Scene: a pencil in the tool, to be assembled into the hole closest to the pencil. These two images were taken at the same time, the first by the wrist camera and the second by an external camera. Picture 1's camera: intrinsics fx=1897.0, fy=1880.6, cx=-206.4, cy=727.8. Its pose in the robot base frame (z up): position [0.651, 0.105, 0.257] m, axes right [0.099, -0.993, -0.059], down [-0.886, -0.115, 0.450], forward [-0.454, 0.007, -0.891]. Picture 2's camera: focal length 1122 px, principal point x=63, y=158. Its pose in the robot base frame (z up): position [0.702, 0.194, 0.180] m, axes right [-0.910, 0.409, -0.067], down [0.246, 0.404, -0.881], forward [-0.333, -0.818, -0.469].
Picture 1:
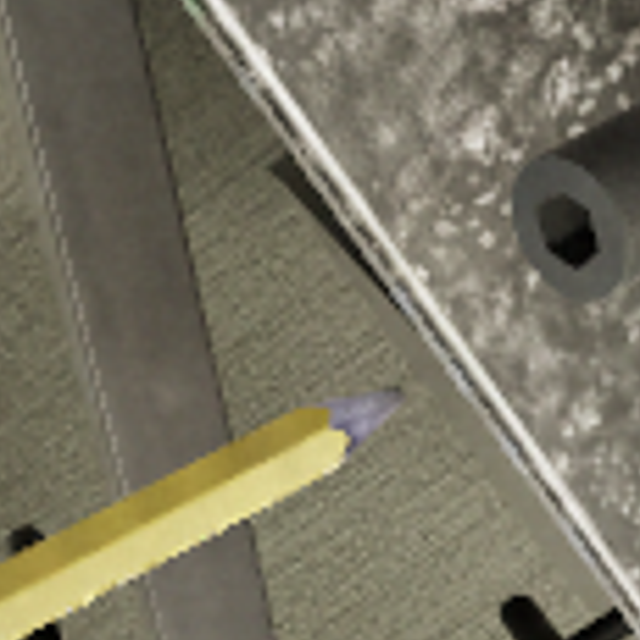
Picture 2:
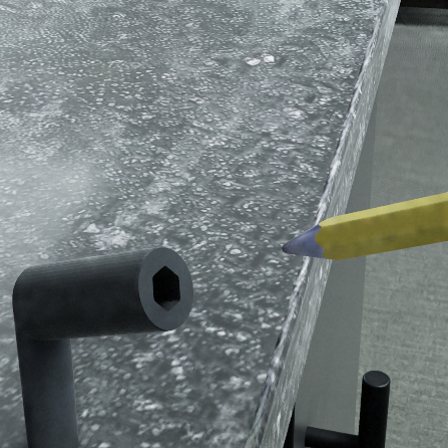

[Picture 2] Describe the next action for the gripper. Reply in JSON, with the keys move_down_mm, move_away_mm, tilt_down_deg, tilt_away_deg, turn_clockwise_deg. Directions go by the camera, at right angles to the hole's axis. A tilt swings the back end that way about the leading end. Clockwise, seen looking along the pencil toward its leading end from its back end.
{"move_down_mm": 4.7, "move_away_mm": -4.4, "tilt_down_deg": 3, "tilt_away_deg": 5, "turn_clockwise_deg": 0}
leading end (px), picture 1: x=400, y=394
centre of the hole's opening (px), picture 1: x=566, y=229
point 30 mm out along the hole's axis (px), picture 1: x=333, y=358
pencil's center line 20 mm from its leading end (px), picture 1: x=245, y=476
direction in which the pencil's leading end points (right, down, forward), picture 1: [0.85, -0.45, 0.28]
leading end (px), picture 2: x=284, y=248
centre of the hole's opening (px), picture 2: x=166, y=288
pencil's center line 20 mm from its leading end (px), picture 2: x=374, y=230
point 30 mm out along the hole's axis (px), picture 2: x=294, y=274
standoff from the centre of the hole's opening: 26 mm
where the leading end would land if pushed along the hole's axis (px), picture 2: x=178, y=262
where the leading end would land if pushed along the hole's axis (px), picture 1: x=596, y=284
